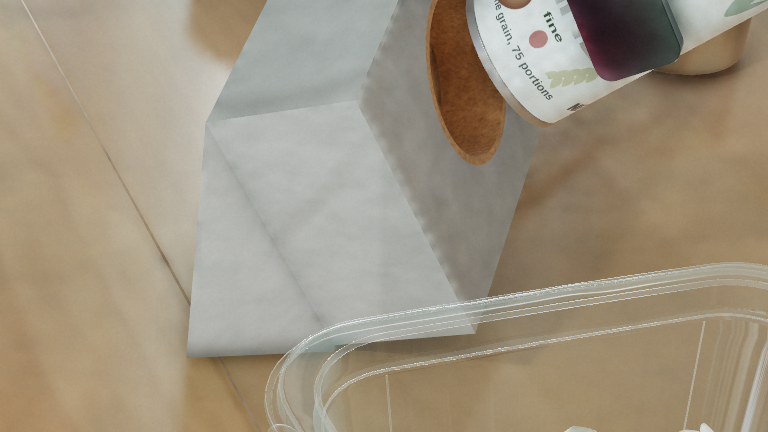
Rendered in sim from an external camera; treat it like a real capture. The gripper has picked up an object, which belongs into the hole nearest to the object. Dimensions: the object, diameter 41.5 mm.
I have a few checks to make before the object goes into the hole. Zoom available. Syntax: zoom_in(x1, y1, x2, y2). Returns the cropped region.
zoom_in(350, 0, 610, 260)
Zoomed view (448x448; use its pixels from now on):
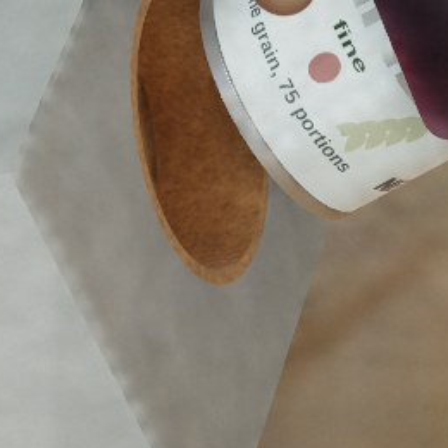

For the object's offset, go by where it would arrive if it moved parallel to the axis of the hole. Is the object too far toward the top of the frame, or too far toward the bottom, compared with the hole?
Too far toward the top

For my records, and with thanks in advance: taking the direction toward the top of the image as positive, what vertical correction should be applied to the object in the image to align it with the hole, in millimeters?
-2 mm

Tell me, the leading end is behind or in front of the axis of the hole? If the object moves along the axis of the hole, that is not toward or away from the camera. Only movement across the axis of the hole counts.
behind

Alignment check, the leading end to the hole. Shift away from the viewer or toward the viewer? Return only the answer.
toward

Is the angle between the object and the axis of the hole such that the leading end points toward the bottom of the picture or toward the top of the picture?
down

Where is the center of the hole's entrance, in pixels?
(202, 123)

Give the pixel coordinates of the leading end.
(277, 99)

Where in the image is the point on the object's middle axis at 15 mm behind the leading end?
(359, 53)

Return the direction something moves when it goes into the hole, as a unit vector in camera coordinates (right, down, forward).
[-0.89, 0.10, 0.45]

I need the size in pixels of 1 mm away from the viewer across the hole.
2.7

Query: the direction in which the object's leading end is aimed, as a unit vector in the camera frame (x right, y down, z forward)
[-0.79, 0.42, 0.45]

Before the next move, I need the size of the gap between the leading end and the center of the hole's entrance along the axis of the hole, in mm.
11 mm

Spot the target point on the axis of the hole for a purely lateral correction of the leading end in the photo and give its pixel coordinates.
(271, 112)

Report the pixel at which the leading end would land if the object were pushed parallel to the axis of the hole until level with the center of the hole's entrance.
(209, 110)

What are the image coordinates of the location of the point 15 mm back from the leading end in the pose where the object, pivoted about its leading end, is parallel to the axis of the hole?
(369, 85)
